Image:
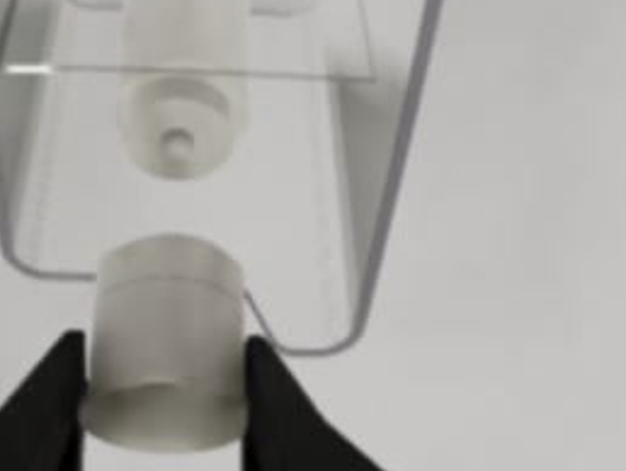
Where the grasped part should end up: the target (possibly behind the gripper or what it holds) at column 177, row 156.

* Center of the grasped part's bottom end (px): (170,274)
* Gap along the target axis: 19.2 mm
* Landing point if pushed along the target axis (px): (174,191)
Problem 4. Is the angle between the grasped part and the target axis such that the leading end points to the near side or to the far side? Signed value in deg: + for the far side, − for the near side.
-10
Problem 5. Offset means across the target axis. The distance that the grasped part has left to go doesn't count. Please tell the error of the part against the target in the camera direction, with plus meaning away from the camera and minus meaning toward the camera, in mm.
+8.6 mm
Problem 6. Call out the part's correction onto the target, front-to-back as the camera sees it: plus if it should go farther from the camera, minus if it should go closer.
-8.6 mm
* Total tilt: 10 degrees
